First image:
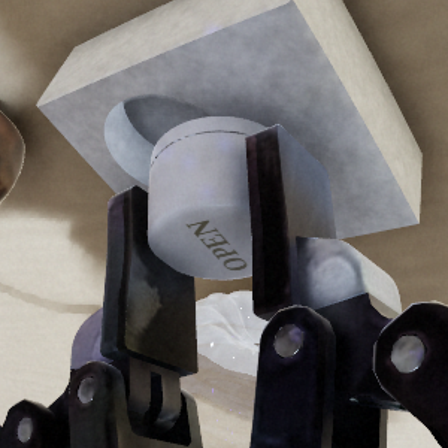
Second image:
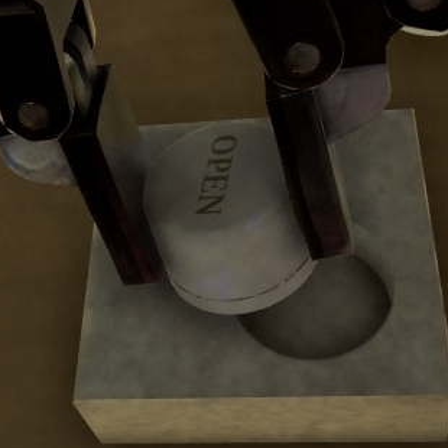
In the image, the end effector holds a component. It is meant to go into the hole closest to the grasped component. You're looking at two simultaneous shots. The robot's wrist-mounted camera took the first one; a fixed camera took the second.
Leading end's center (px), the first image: (221, 164)
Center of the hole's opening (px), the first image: (168, 148)
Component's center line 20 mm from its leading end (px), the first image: (219, 241)
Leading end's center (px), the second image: (243, 249)
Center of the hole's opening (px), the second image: (310, 282)
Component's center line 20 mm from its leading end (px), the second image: (218, 178)
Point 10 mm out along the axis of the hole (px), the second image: (308, 257)
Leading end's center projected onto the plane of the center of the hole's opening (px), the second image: (245, 259)
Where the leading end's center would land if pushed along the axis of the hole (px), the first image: (225, 151)

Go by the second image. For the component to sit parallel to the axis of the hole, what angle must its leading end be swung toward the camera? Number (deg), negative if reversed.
-12

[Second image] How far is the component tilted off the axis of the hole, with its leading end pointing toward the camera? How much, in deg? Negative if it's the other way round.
12

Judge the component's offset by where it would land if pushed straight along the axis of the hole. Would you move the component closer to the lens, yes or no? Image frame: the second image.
Yes

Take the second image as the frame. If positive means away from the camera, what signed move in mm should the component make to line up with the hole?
-6.7 mm

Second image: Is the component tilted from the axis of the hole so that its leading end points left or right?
Right

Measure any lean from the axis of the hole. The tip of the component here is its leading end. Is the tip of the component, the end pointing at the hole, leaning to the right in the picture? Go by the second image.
Yes
